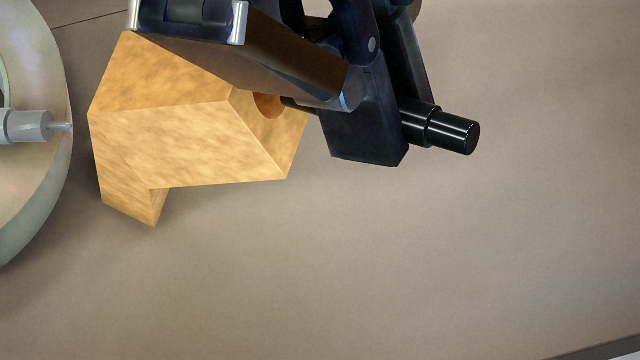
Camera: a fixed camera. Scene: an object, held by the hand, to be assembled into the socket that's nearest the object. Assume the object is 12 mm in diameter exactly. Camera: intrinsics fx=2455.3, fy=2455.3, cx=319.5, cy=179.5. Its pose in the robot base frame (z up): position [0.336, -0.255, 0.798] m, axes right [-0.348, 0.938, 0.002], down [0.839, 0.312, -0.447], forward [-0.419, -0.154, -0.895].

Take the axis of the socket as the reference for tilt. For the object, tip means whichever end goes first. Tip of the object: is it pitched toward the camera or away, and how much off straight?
Toward, 6°
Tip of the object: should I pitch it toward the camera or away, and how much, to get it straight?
Away, 6°
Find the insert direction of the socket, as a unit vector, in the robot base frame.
[0.12, -0.85, -0.51]
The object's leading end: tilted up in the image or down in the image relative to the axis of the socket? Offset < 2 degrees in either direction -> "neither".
up
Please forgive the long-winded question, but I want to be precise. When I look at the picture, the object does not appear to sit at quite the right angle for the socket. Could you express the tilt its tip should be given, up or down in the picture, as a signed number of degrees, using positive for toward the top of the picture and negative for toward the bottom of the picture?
-20°
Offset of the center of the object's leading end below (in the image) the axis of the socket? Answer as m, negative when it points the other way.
0.000
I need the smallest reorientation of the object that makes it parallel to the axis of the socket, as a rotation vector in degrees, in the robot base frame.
[17, -4, 11]
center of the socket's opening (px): (269, 87)
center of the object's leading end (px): (289, 85)
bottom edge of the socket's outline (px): (272, 119)
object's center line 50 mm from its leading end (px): (451, 132)
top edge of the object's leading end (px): (294, 64)
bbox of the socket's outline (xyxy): [251, 54, 287, 119]
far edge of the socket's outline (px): (287, 85)
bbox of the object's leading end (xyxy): [278, 64, 300, 105]
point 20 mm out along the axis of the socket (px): (330, 81)
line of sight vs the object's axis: 65 degrees
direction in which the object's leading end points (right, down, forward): [-0.88, -0.27, 0.40]
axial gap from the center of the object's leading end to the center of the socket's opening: 0.007 m
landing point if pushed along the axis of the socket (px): (269, 87)
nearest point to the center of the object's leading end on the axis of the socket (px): (289, 85)
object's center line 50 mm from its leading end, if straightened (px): (446, 69)
